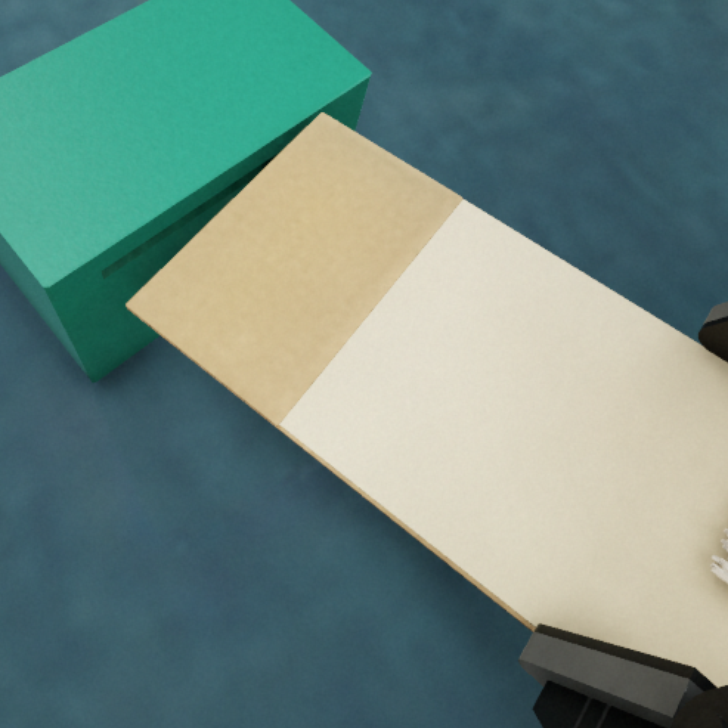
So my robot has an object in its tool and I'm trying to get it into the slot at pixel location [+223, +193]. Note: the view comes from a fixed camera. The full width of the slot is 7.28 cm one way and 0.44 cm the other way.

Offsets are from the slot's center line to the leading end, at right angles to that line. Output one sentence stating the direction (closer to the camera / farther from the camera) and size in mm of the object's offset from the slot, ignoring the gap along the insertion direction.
The object is 11.7 mm closer to the camera.
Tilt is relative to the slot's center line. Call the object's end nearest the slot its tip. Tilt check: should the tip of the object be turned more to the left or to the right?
right
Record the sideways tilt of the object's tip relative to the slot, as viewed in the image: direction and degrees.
Left, 10.0°
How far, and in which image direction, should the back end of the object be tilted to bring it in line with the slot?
10.0° to the left
